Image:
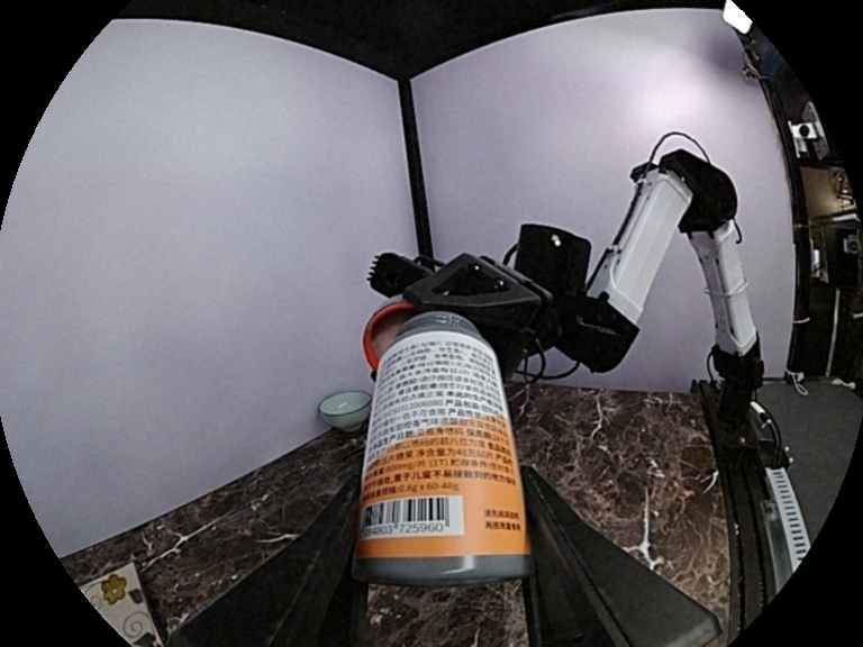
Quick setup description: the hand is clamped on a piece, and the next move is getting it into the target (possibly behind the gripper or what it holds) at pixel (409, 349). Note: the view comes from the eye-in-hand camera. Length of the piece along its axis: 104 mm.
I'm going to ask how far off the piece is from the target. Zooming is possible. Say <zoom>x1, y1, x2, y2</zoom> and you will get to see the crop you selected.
<zoom>190, 187, 650, 647</zoom>
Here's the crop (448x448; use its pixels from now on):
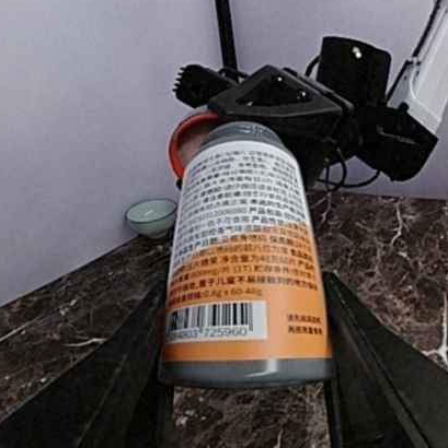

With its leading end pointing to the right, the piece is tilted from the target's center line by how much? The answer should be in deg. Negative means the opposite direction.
-2

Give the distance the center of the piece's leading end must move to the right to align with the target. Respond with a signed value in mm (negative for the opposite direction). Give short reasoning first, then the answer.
Leading end at (241, 155), target at (214, 158)
Gap along the axis ≈ 11.5 mm
Pushed straight in, it lands at (241, 145)
Its miss has a component of 26.2 px to the right
Scale that way ≈ 1.87 px/mm
Offset = 26.2 / 1.87 = 14.0 mm
So: -14.0

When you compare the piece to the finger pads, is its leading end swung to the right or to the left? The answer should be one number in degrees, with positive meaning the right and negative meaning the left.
0

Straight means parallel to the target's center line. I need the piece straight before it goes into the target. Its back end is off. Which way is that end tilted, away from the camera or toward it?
Away from the camera.

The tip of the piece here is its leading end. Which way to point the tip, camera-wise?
Away from the camera.

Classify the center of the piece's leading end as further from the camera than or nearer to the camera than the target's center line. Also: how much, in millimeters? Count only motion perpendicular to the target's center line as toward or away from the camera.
9.0 mm nearer

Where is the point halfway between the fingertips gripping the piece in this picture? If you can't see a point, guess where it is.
(245, 291)

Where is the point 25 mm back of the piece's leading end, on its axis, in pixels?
(242, 193)

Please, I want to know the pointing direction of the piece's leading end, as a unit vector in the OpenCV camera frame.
[0.00, -0.62, 0.79]

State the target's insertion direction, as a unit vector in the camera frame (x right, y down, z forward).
[0.01, -0.39, 0.92]
